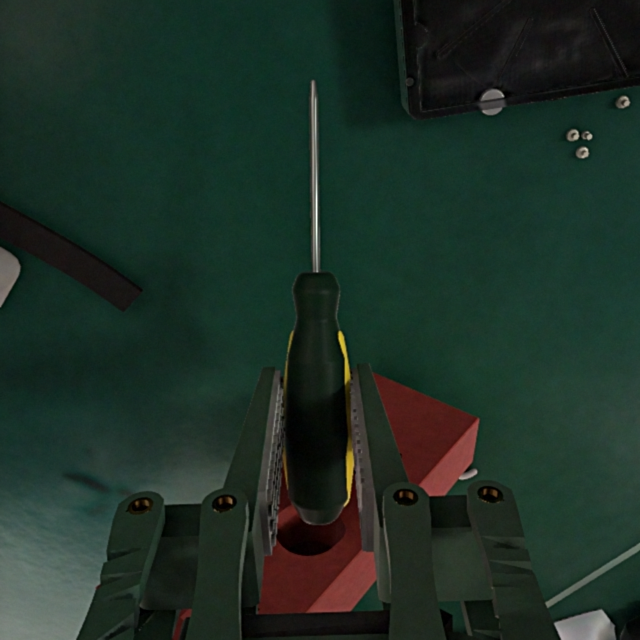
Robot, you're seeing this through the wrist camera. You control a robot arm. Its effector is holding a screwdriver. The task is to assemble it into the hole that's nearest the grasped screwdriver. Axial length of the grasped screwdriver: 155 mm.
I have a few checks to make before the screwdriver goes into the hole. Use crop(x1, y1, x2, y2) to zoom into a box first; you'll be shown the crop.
crop(150, 250, 520, 620)
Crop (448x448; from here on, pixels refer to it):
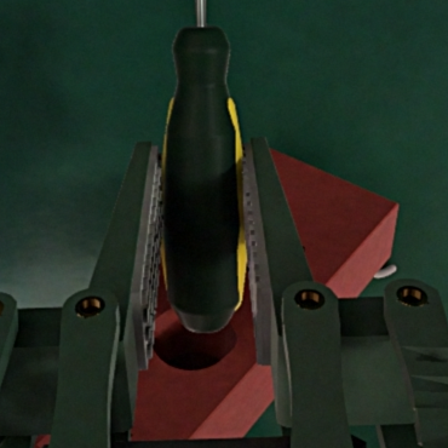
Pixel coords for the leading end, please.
[204, 325]
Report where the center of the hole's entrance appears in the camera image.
[192, 335]
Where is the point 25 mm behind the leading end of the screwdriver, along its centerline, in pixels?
[204, 249]
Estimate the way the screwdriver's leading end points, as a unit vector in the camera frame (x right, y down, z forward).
[0.01, 0.98, 0.19]
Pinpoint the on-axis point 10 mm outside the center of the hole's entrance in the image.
[191, 312]
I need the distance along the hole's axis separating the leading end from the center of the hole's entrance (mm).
2.4
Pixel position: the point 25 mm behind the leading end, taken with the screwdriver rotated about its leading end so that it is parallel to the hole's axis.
[203, 265]
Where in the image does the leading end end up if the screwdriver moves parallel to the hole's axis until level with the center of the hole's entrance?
[204, 330]
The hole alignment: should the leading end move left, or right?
left
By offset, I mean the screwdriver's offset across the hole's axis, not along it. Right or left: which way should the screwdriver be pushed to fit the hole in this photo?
It should be pushed to the left.
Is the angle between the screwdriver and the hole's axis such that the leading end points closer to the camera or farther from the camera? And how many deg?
19° closer
